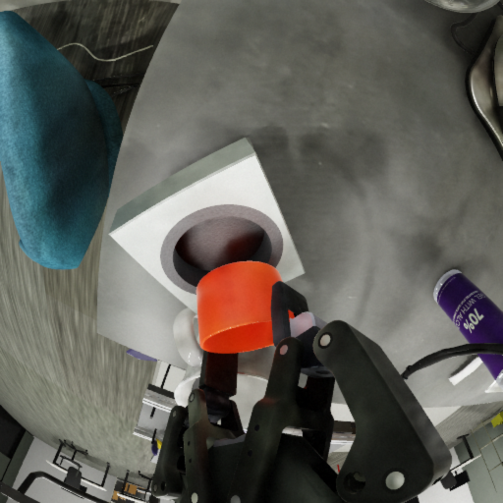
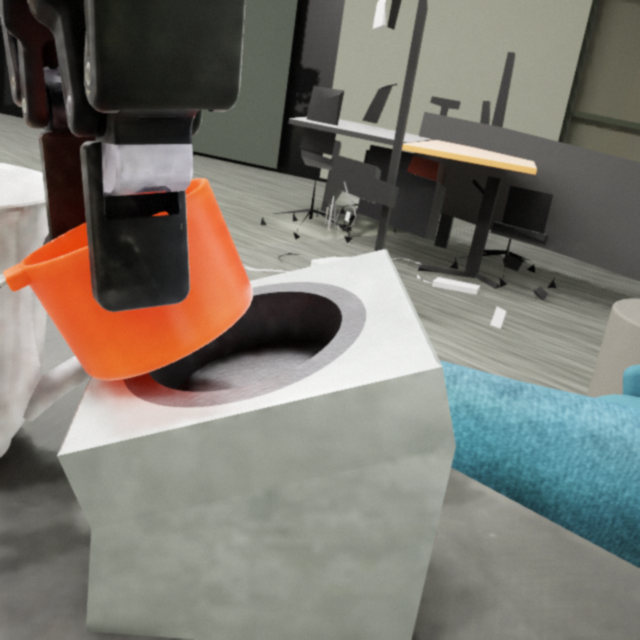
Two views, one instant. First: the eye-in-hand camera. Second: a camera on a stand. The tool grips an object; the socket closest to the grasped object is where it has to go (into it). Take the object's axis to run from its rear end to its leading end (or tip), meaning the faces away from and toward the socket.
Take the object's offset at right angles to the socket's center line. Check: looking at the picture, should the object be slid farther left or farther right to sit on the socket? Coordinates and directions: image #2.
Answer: Farther right
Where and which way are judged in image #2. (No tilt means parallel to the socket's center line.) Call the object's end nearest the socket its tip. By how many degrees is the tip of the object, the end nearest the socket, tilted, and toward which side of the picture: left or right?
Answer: 8.3° to the right
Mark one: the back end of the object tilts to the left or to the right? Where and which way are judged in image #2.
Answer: left
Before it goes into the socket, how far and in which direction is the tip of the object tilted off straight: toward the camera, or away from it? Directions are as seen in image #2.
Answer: 6.5° toward the camera
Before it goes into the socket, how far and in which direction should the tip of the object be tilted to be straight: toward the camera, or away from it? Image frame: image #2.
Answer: 6.5° away from the camera
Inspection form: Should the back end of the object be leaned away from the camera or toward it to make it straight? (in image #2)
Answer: The back end should be leaned 6.5° toward the camera.
